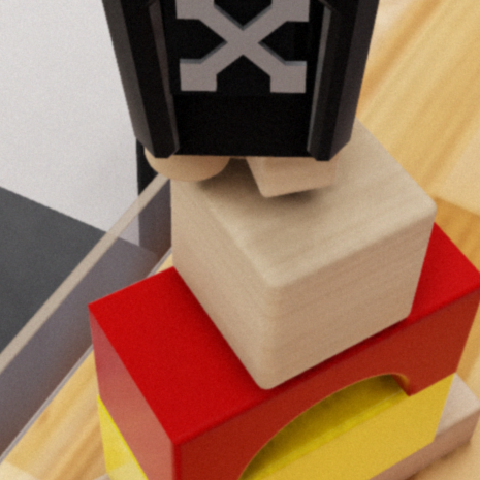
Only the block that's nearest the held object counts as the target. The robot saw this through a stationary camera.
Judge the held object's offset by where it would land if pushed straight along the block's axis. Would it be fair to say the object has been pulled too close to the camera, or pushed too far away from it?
pushed
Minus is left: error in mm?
-10 mm
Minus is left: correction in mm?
10 mm
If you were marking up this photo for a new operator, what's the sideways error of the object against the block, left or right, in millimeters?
Left, 10 mm
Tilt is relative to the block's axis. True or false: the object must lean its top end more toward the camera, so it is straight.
True
